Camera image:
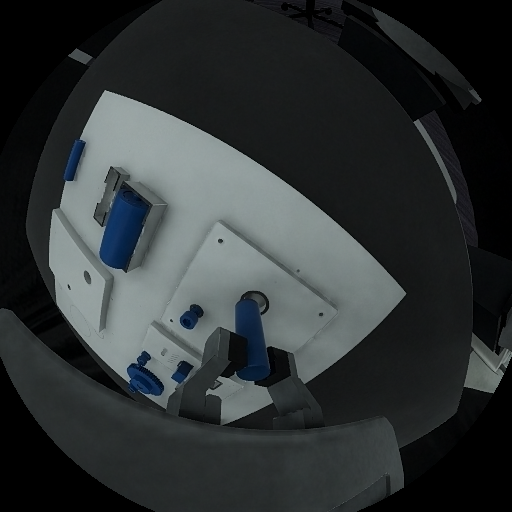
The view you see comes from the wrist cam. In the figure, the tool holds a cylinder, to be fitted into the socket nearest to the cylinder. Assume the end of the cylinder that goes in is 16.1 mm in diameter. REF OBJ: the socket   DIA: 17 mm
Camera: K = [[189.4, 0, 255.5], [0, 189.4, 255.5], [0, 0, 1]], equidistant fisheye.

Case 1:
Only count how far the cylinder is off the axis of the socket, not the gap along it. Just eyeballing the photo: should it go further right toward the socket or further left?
It should go further right.

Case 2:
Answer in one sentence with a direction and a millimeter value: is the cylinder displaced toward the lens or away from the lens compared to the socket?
It is displaced 4.0 mm toward the lens.

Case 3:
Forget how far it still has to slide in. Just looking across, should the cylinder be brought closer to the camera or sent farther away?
farther away

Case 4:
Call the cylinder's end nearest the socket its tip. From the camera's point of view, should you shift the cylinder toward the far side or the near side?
The far side

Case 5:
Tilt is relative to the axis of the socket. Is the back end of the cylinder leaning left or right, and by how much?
Right, 15°

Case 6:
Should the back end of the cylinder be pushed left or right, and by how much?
Left, 15°

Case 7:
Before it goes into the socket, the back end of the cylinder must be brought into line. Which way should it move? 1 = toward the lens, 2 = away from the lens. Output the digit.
1
